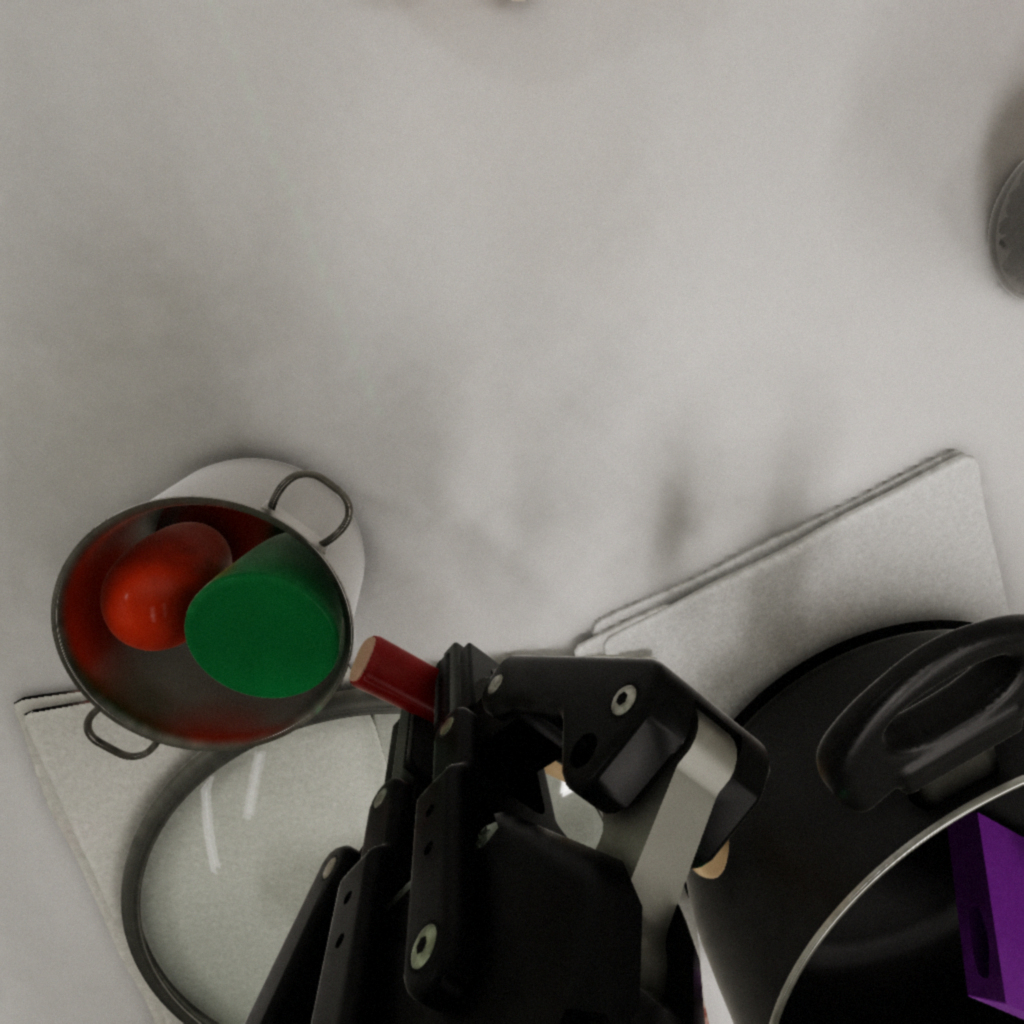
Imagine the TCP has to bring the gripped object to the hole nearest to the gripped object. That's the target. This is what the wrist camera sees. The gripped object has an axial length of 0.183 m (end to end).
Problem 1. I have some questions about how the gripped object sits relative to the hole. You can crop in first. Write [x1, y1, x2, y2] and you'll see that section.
[554, 554, 1024, 1024]
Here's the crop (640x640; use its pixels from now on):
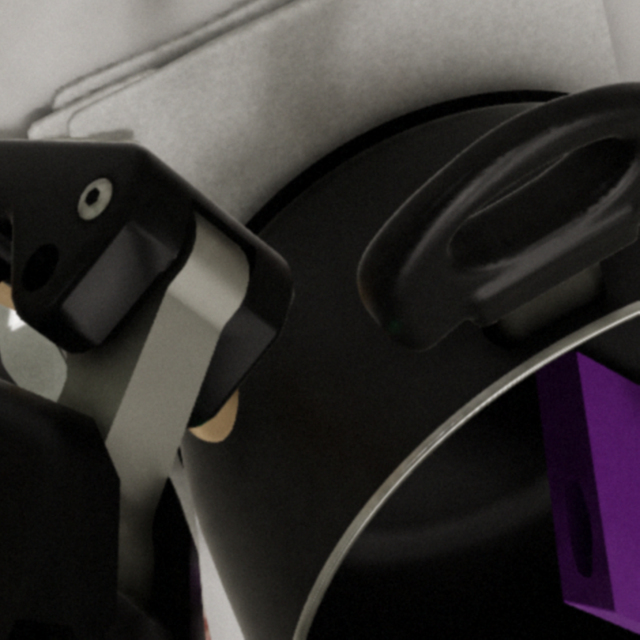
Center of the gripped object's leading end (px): (234, 397)
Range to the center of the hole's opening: 42.6 cm
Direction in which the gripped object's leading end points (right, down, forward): [0.71, 0.53, 0.45]
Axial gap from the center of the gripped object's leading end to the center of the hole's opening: 160.2 mm
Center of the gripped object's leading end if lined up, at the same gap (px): (246, 369)

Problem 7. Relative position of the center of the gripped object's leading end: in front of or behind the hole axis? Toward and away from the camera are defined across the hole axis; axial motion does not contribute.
Behind

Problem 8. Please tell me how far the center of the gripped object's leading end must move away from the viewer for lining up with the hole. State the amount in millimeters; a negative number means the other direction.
-1.8

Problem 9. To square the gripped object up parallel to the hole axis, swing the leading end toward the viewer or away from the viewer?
Toward
